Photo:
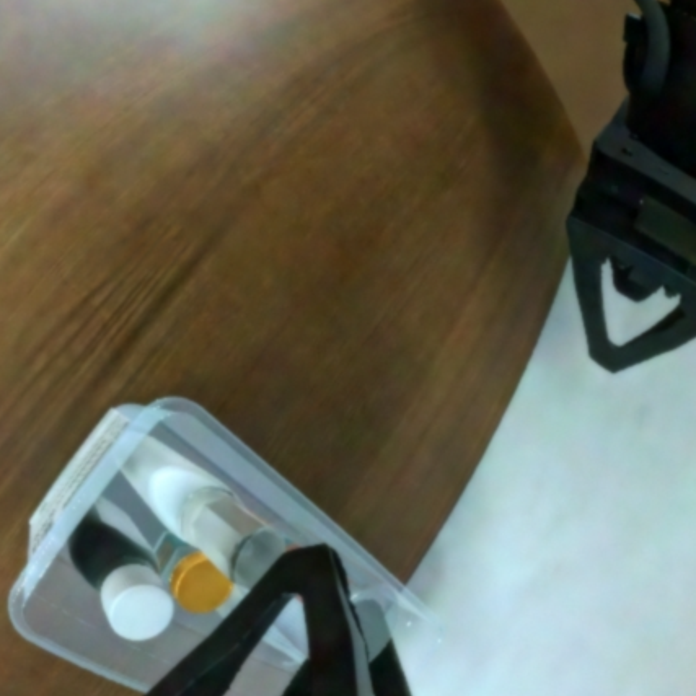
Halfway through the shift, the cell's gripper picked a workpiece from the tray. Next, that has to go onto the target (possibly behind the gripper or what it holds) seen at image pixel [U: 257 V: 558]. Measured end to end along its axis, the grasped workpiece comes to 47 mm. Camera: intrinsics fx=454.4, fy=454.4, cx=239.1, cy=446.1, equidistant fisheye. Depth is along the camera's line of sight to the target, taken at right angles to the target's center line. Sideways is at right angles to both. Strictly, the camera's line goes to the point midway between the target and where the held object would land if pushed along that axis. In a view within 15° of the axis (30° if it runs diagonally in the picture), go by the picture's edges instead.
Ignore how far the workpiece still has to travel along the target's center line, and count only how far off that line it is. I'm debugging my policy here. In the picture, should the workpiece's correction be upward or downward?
Downward
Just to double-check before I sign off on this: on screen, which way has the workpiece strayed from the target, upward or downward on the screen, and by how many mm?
Upward, 3 mm
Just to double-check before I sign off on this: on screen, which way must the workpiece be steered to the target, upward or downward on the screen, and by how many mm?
Downward, 3 mm
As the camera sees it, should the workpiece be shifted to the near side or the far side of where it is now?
the far side
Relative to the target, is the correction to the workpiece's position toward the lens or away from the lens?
Away from the lens
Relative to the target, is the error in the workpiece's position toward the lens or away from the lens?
Toward the lens
